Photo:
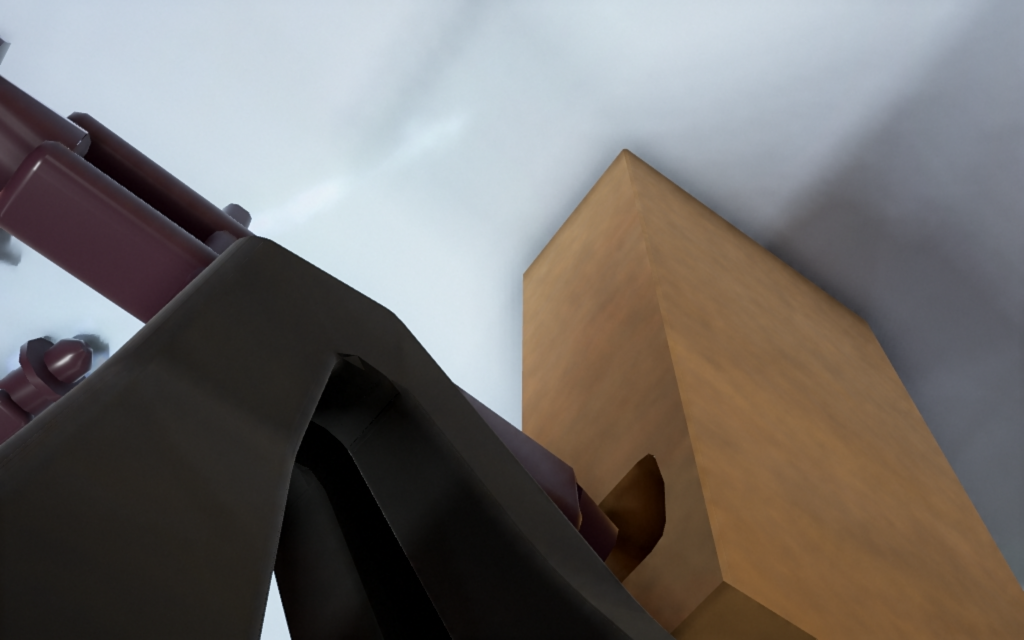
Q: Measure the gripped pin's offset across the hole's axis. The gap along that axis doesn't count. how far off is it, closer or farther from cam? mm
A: farther, 1.6 mm

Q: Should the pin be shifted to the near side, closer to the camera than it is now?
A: Yes

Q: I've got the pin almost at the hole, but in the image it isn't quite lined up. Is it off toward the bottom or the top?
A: bottom

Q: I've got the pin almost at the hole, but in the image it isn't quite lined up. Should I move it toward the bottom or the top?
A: top

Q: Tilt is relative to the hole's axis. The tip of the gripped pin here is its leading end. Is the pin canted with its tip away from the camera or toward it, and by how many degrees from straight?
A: Tip away from the camera, 5°

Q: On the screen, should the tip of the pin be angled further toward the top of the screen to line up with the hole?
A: Yes

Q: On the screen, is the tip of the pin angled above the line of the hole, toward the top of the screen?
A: No

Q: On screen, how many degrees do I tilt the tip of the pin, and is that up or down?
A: 3°, up
